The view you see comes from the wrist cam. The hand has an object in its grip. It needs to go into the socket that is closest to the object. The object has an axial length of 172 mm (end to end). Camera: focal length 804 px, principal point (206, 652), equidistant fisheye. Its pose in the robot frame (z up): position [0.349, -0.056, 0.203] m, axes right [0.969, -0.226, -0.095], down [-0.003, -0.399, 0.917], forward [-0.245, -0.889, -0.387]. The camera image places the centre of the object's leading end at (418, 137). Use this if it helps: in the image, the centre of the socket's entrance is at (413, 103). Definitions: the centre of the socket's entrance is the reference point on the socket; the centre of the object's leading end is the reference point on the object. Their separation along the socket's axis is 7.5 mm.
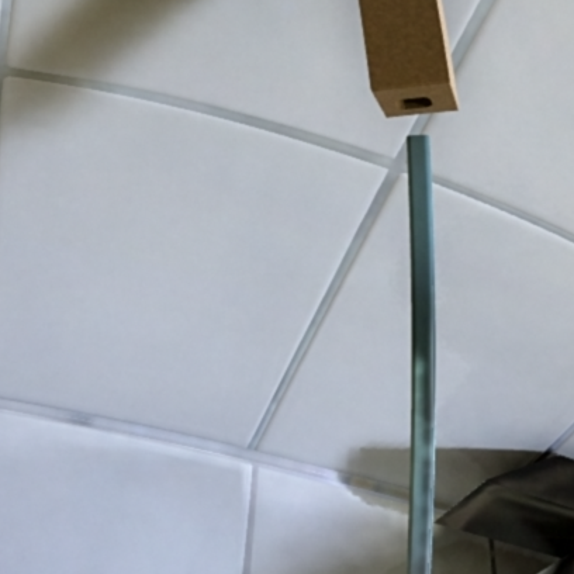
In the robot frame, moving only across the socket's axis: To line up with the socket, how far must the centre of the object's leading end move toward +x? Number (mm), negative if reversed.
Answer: 0.0
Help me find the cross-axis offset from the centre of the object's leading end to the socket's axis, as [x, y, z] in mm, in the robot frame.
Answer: [0.0, -0.1, -0.1]
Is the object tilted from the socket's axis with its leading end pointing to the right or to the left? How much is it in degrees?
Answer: Right, 4°
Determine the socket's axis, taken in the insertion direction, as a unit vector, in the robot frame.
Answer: [0.00, 0.61, -0.79]
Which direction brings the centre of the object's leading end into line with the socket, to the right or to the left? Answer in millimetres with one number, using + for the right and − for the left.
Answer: 0.0
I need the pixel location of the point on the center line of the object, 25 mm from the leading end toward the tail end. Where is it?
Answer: (422, 260)
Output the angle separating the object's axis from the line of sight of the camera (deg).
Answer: 67°
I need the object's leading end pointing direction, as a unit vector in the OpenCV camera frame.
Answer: [0.00, -0.97, -0.24]
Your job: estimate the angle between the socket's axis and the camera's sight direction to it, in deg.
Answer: 66°
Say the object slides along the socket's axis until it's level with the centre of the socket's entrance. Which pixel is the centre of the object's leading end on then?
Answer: (413, 103)
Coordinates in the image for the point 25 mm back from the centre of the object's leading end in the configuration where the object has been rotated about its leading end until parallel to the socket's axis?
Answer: (431, 261)
